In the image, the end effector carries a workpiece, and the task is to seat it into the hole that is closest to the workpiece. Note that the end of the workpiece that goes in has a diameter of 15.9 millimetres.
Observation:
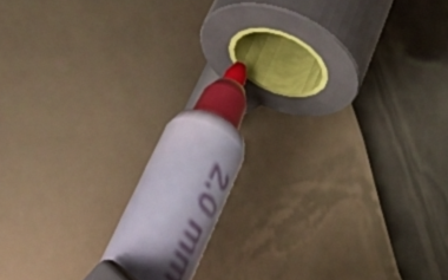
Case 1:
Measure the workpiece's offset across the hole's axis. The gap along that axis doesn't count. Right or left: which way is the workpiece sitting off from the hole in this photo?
left

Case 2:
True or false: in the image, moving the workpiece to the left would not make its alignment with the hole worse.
False

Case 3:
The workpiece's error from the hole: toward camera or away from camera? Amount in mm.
Away from camera, 3.2 mm.

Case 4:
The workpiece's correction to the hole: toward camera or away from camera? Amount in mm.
Toward camera, 3.2 mm.

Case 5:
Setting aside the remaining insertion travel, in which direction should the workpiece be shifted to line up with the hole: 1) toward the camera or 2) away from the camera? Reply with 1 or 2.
1
